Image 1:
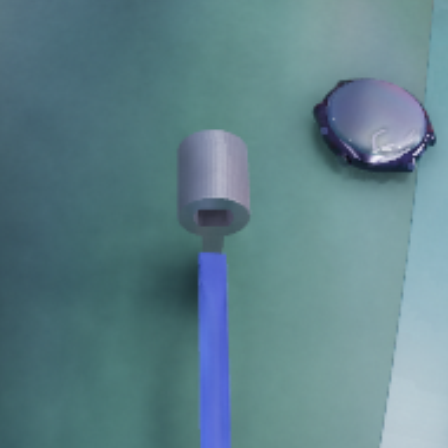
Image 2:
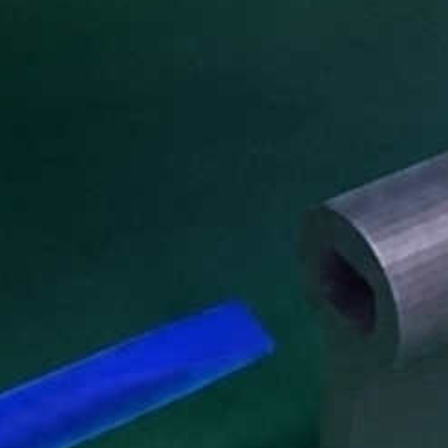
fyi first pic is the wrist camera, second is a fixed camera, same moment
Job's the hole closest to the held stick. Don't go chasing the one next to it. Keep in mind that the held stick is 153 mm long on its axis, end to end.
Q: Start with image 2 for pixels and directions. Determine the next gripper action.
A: It's lined up and straight, so slide it straight in.
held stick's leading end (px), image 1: [212, 253]
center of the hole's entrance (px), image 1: [213, 217]
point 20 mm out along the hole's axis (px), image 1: [215, 274]
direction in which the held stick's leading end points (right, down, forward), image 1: [0.00, -0.91, 0.42]
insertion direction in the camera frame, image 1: [0.01, -0.91, 0.42]
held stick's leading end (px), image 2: [257, 324]
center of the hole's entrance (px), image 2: [347, 291]
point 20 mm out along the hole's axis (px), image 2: [212, 350]
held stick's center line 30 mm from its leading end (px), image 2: [35, 421]
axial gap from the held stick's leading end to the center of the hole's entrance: 13 mm
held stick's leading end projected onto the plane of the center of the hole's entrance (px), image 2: [344, 285]
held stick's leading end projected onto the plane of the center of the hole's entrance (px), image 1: [211, 217]
